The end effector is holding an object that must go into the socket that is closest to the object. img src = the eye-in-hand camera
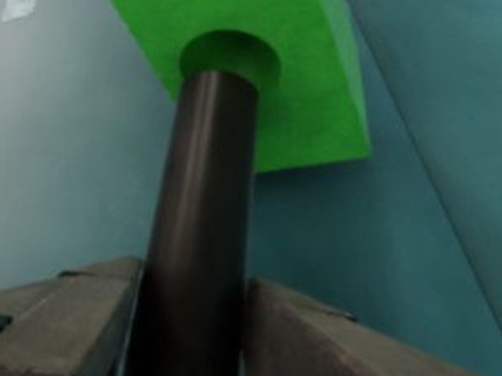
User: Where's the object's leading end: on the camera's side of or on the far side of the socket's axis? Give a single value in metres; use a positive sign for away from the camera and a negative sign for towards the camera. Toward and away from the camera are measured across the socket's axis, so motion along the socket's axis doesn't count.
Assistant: 0.0062
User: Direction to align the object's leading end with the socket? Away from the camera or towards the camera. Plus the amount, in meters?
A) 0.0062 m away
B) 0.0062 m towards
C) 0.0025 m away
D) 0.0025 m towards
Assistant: B
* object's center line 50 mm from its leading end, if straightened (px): [193, 277]
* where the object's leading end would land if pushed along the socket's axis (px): [220, 83]
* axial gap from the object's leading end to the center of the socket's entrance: 0.0036 m
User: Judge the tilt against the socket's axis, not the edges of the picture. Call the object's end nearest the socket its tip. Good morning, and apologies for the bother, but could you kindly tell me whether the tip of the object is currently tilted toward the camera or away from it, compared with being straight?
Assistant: Toward
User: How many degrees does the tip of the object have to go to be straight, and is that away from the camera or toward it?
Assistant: 8°, away from the camera
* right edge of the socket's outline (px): [281, 75]
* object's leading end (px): [219, 93]
